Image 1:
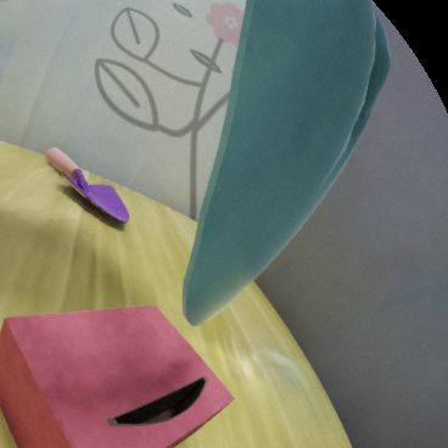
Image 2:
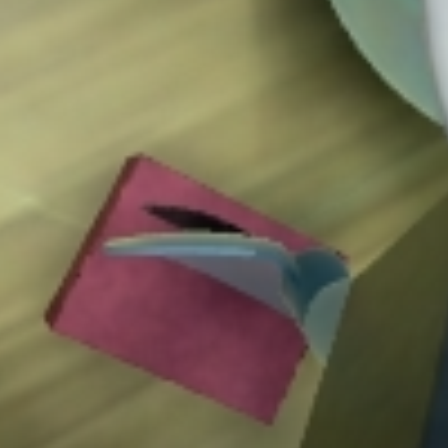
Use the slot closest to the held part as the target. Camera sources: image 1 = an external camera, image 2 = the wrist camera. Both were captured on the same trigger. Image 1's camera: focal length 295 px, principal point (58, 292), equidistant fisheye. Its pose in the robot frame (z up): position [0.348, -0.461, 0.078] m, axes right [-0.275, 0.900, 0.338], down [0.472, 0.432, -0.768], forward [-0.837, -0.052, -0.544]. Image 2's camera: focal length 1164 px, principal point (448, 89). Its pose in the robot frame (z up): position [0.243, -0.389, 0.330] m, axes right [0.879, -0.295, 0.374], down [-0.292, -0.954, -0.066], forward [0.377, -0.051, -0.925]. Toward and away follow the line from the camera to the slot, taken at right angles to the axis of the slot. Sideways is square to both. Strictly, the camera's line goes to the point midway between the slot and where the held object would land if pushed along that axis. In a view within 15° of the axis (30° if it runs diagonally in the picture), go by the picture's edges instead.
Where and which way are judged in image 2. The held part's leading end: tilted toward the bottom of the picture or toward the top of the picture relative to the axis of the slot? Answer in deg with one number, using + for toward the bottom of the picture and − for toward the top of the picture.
4
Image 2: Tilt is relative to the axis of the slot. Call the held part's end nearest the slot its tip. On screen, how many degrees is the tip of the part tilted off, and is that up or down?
4°, down
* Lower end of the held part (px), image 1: (196, 324)
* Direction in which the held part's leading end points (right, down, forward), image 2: [-0.40, 0.13, 0.91]
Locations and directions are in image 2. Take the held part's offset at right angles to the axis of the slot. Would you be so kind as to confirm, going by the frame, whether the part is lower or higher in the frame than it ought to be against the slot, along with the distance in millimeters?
Lower, 8.7 mm
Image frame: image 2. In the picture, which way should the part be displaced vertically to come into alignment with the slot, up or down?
Up
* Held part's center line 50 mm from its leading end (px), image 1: (319, 151)
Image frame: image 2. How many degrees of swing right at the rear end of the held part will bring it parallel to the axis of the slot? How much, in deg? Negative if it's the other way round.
-1
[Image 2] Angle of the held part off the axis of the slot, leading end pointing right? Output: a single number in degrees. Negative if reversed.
-1
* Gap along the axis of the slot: 20.1 mm
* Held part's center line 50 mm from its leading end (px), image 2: (271, 280)
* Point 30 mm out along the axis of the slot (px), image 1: (247, 324)
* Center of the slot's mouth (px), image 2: (225, 235)
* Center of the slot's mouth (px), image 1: (173, 404)
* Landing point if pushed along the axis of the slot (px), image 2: (203, 269)
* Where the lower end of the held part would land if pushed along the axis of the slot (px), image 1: (155, 374)
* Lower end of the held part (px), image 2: (218, 276)
